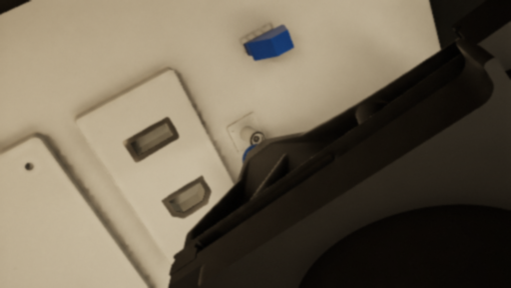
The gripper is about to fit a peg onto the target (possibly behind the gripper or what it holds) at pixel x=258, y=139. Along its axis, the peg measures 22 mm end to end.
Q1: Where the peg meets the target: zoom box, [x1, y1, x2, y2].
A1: [200, 90, 300, 190]
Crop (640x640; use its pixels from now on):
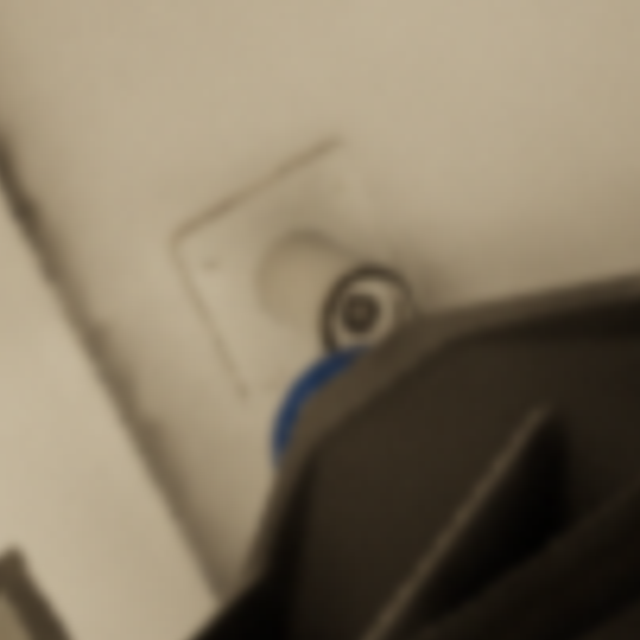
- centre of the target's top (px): (371, 319)
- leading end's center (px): (361, 438)
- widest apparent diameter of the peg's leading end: 195 px
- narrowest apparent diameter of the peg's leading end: 177 px
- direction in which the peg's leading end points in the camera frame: [-0.31, -0.23, 0.92]
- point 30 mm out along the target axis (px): (541, 420)
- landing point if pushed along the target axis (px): (294, 391)
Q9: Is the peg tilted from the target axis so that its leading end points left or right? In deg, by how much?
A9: right, 5 degrees
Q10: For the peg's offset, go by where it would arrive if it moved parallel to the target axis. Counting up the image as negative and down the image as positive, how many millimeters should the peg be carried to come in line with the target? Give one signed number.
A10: -5.2 mm
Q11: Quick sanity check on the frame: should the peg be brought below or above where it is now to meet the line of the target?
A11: Above
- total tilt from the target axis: 5 degrees
